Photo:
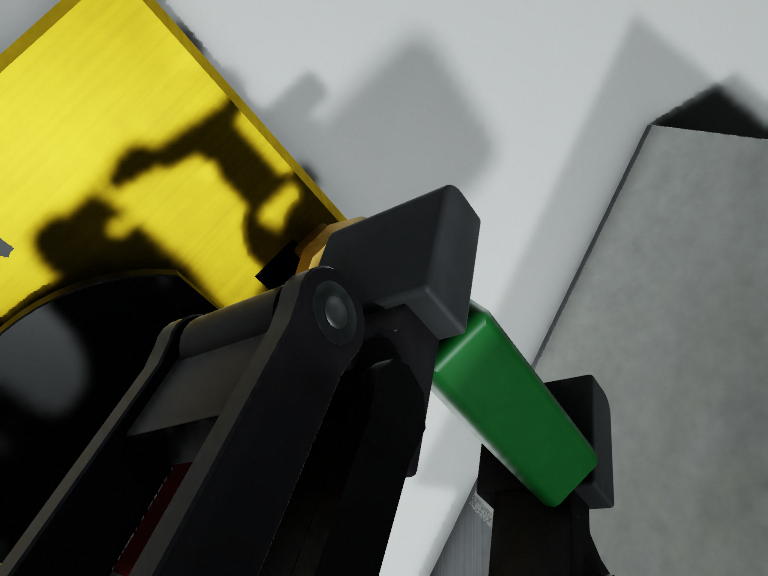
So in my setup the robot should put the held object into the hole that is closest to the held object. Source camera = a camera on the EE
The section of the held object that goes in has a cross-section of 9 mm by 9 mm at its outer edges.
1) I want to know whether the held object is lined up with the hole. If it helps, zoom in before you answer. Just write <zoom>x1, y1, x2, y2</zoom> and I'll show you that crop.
<zoom>220, 130, 440, 350</zoom>
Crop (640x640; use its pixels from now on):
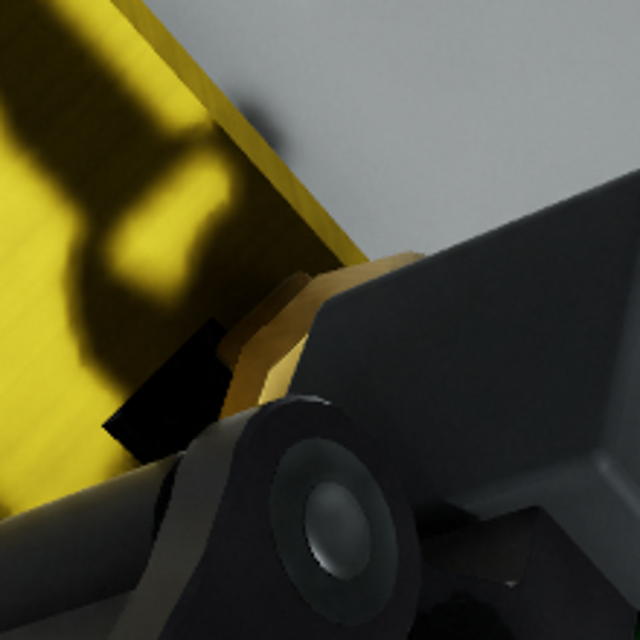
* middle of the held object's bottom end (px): (281, 340)
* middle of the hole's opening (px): (207, 420)
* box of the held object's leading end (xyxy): [210, 268, 349, 410]
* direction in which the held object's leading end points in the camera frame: [-0.42, -0.33, 0.84]
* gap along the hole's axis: 1.0 mm
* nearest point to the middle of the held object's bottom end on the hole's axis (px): (211, 424)
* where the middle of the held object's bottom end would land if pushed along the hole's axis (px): (276, 336)

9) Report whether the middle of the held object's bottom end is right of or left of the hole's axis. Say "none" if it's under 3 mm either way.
right

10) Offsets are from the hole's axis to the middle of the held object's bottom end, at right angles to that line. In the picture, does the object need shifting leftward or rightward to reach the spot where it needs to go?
It needs shifting leftward.

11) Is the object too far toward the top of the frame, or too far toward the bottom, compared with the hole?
Too far toward the top

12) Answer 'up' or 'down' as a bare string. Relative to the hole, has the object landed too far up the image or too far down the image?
up
